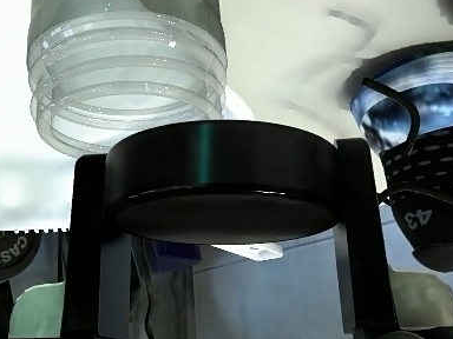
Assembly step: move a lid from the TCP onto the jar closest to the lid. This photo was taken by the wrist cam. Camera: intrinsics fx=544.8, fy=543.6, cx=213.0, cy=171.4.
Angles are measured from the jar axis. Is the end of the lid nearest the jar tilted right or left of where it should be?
right
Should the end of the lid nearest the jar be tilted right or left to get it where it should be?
left
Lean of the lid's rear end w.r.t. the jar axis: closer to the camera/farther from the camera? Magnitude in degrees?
Farther, 2°
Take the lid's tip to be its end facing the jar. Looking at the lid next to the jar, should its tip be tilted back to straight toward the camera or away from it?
Its tip should be tilted back away from the camera.
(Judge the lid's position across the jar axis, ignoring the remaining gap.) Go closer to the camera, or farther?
Farther.
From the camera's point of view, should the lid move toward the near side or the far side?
Toward the far side.
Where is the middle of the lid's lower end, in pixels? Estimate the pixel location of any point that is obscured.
(222, 165)
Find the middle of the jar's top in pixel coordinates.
(131, 133)
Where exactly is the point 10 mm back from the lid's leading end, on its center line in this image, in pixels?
(223, 209)
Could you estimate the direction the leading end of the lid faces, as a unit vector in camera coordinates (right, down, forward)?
[0.00, -0.95, 0.32]
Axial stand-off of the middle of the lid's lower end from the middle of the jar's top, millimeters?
12.0 mm
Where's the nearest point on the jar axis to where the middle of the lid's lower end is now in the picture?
(133, 181)
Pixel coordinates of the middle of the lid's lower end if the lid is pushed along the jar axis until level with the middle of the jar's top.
(218, 115)
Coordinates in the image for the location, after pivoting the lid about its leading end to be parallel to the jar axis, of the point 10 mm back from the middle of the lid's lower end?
(226, 209)
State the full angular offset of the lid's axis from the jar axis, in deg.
5°
